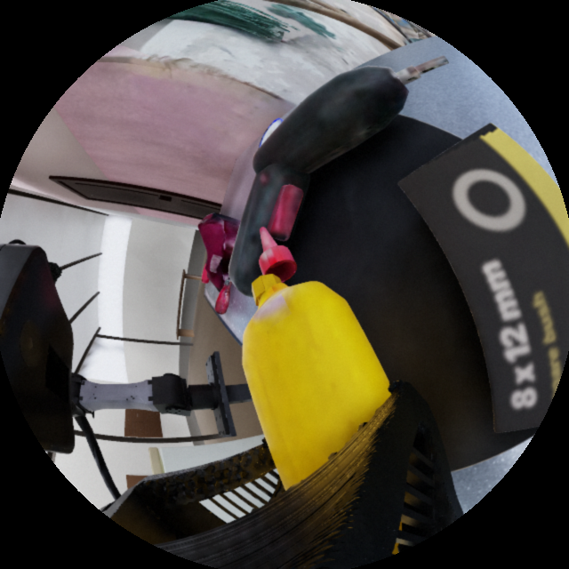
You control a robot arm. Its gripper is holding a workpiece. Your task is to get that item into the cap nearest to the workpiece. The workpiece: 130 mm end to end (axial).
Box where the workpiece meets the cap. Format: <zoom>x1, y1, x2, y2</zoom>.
<zoom>190, 190, 360, 360</zoom>
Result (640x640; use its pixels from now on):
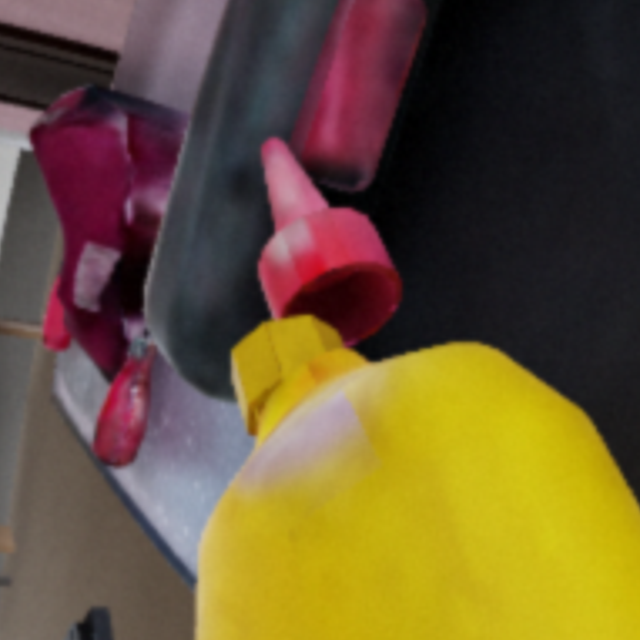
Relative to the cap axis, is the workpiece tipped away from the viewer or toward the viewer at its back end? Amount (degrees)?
Toward, 4.8 deg
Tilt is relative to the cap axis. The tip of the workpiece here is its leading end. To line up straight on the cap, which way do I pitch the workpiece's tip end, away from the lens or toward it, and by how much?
Toward the lens, 4.8°
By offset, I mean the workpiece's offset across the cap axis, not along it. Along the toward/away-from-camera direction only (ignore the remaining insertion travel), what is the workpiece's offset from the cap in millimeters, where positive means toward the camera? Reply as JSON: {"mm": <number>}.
{"mm": 5.7}
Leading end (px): (284, 354)
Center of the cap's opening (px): (340, 309)
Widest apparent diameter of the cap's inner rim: 116 px
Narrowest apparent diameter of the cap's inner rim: 66 px
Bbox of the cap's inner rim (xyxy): [284, 269, 395, 345]
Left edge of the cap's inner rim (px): (285, 330)
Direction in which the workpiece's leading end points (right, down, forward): [-0.32, -0.75, 0.58]
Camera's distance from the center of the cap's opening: 10.9 cm
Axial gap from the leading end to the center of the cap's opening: 7.4 mm
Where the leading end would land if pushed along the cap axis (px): (269, 311)
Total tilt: 4.8 deg
